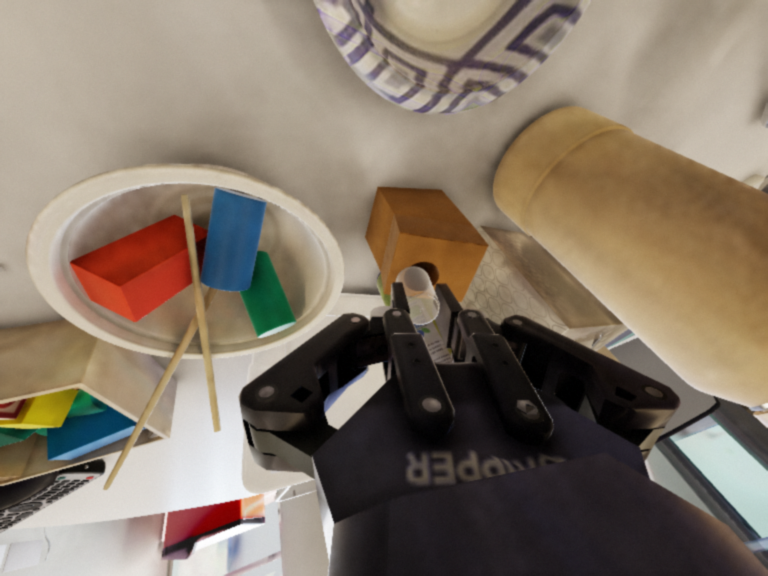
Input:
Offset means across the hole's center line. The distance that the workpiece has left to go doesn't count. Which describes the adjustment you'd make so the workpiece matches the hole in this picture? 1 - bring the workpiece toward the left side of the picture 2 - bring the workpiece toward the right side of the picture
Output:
2
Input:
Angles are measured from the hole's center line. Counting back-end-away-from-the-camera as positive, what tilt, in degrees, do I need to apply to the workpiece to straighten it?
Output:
11 degrees
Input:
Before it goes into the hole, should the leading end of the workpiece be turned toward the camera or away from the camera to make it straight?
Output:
toward
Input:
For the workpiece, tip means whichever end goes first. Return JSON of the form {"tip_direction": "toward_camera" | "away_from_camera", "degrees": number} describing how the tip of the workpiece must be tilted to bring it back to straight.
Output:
{"tip_direction": "toward_camera", "degrees": 11}
